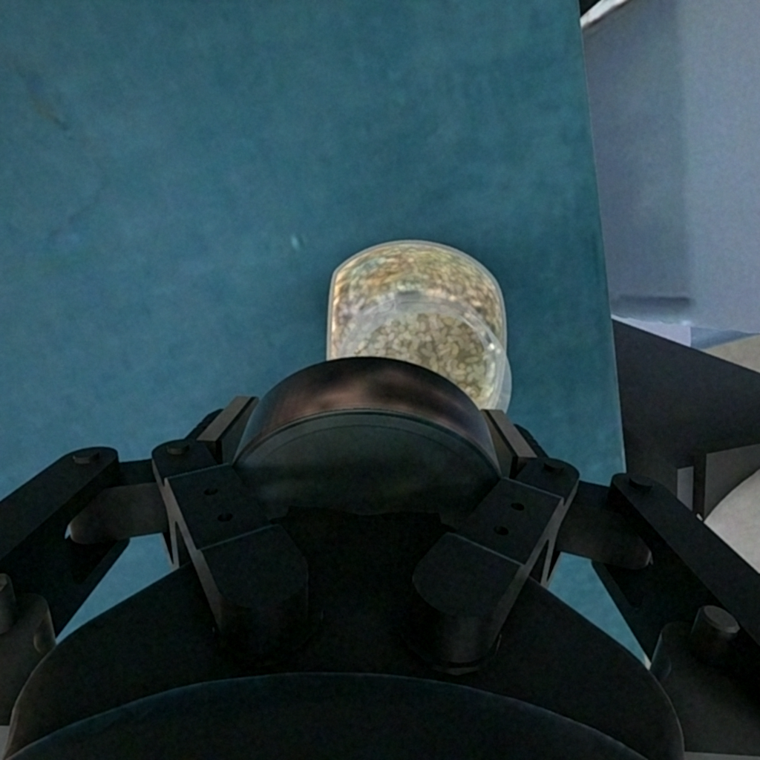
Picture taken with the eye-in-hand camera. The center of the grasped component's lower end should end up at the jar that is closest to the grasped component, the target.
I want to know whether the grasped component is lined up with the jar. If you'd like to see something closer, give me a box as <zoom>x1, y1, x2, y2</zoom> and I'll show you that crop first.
<zoom>130, 220, 580, 670</zoom>
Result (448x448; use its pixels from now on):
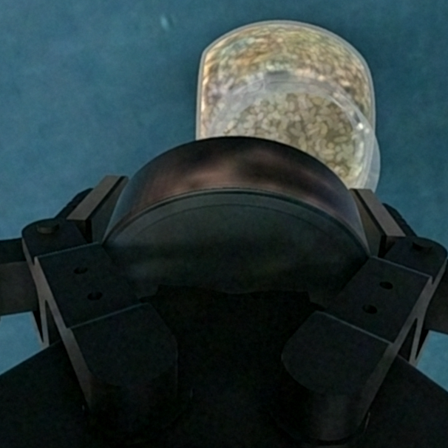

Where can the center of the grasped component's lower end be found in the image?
(237, 238)

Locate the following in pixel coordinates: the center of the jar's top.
(291, 171)

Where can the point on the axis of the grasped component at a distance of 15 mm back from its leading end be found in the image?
(235, 282)

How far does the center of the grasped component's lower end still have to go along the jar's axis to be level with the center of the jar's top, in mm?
34 mm

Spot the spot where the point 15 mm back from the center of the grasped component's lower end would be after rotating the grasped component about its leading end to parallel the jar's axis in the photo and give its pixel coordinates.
(237, 269)

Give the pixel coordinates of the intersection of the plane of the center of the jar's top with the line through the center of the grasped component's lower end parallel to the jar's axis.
(237, 188)

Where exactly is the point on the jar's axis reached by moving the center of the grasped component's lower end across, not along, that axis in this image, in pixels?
(307, 217)

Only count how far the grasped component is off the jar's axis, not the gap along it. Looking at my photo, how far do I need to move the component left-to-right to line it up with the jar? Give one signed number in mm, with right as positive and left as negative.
+19 mm

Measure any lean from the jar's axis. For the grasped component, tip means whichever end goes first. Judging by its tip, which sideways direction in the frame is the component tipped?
Right

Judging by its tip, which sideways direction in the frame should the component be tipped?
Left

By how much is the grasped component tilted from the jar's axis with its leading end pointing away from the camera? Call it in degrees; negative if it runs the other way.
-14

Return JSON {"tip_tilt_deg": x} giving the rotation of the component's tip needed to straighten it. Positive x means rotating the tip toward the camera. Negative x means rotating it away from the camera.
{"tip_tilt_deg": -14}

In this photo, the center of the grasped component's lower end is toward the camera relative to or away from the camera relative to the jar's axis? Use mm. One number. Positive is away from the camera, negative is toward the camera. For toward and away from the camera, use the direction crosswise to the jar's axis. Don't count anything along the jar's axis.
3

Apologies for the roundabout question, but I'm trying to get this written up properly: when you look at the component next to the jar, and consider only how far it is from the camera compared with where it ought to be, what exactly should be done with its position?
Move it closer to the camera

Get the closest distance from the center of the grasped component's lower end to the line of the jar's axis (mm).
20 mm
